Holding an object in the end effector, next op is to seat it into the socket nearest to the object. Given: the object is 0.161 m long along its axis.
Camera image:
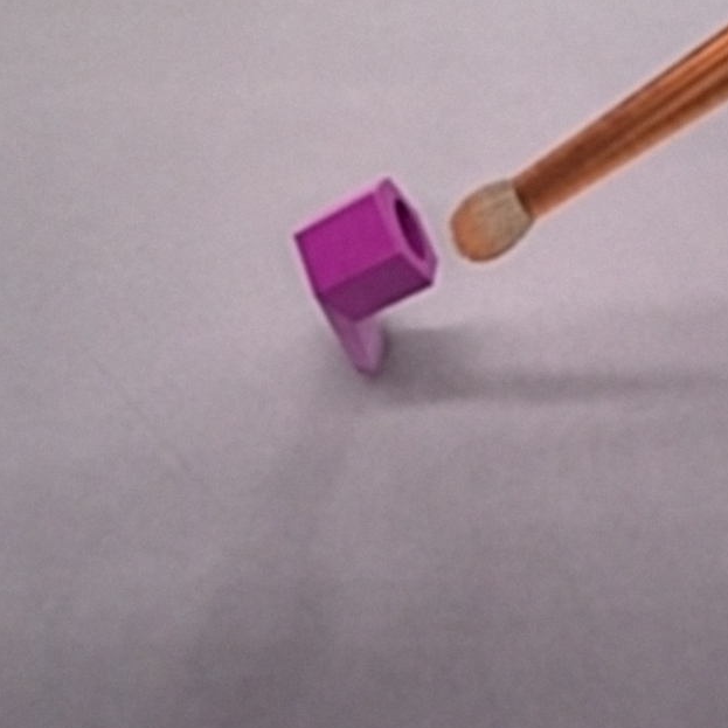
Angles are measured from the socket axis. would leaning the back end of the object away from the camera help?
yes

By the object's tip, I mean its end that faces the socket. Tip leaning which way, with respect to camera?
Away from the camera.

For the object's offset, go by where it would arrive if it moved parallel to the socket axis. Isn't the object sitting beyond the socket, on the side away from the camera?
No

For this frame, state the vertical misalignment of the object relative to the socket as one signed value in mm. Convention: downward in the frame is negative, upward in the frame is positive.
-6.1 mm

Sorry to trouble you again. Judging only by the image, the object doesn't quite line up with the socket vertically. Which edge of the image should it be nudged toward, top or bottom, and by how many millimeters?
Top, 6.1 mm

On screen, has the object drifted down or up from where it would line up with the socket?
Down

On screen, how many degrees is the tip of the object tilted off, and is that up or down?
7°, down

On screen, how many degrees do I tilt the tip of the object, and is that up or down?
7°, up
